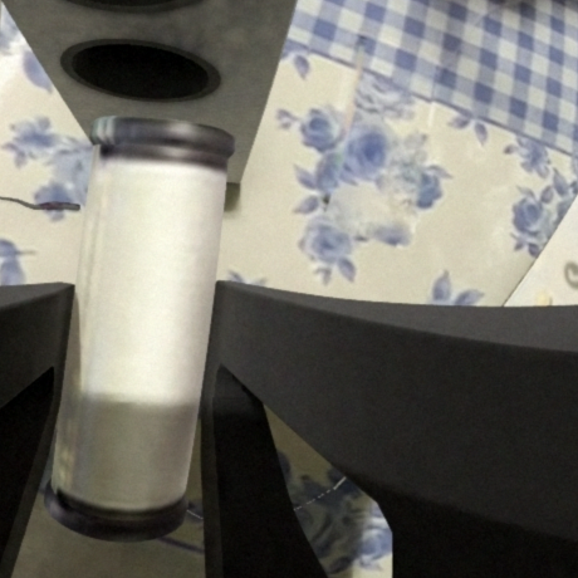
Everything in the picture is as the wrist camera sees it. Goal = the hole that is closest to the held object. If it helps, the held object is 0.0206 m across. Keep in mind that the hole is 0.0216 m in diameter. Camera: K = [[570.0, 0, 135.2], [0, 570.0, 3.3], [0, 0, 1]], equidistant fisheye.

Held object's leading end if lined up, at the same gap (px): (131, 132)
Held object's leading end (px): (163, 128)
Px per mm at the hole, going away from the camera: 2.4
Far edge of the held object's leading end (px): (160, 137)
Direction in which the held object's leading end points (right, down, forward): [0.12, -0.93, 0.34]
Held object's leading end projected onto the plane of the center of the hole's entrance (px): (170, 68)

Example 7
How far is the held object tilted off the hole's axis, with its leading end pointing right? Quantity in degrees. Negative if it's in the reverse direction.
-1.0

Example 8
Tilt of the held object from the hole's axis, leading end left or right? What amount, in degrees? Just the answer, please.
Left, 1.0 degrees
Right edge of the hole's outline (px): (208, 83)

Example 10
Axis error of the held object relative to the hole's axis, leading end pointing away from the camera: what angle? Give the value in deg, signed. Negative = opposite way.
-8.6

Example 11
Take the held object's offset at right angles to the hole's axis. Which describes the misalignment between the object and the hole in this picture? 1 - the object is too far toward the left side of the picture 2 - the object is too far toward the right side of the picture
2

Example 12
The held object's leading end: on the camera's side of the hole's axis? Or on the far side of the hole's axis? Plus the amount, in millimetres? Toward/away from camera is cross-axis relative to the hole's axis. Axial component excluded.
Camera's side, 4 mm

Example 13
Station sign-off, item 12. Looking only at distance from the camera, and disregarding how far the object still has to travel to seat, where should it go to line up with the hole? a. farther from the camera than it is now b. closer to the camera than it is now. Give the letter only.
a
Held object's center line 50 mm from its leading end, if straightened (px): (114, 477)
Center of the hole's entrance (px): (139, 74)
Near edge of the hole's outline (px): (141, 45)
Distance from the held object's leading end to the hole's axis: 6 mm
